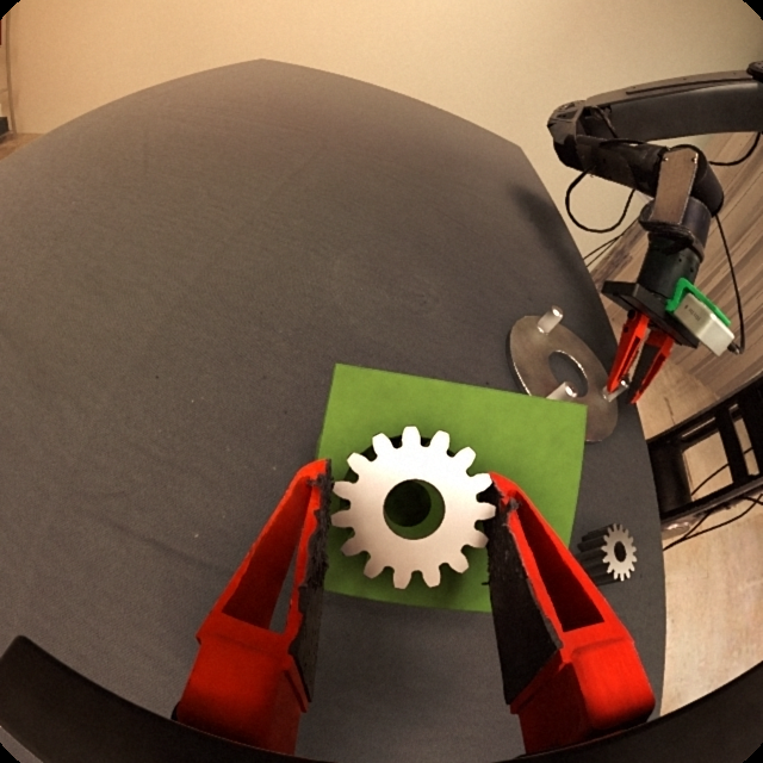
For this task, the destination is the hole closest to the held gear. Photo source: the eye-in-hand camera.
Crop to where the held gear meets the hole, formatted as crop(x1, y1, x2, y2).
crop(280, 380, 560, 660)
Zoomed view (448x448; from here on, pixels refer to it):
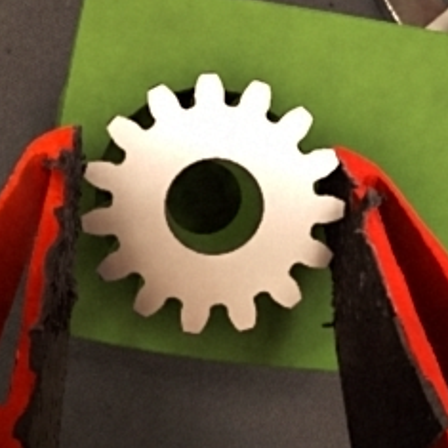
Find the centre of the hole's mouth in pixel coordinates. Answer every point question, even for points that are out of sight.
[202, 194]
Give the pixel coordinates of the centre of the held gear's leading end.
[203, 197]
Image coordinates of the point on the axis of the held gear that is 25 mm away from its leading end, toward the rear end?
[214, 206]
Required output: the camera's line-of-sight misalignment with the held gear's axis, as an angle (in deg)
5.0 degrees
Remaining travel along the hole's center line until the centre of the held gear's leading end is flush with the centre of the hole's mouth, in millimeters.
Unclear when looking along the axis: roughly 0 to 9 mm. A look from the side would help.
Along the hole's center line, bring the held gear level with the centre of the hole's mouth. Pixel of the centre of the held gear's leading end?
[203, 196]
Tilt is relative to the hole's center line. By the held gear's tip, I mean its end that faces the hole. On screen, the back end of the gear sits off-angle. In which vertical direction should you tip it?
Down
